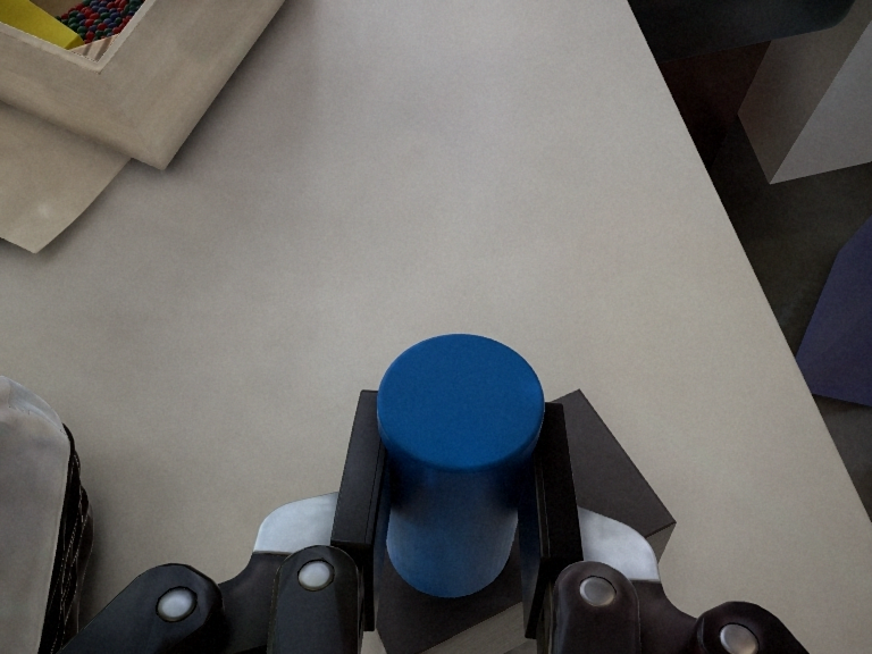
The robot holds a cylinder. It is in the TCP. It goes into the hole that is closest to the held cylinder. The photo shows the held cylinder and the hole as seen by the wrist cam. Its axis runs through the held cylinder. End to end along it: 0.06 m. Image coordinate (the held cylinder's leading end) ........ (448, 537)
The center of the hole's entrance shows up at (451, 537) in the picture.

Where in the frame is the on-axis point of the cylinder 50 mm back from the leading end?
(458, 426)

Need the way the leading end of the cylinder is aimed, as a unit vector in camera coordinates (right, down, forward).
[-0.02, 0.62, 0.78]

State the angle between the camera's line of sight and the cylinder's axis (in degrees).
23.2 degrees

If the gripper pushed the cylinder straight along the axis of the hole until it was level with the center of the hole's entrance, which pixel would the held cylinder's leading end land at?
(450, 552)

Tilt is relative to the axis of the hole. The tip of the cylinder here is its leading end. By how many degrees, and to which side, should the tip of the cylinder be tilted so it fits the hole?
4.2° to the right

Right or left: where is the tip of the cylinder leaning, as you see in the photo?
left

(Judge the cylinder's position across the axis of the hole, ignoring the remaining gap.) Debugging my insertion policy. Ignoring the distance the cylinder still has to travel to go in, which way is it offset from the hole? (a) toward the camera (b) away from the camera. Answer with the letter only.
a

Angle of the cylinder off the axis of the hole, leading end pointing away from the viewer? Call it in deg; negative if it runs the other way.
0.5

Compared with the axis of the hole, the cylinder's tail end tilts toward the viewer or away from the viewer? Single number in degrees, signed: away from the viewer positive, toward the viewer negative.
-0.5

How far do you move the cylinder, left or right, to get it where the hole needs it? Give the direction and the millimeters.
1 mm right

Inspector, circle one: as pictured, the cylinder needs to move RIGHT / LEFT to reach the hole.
Right
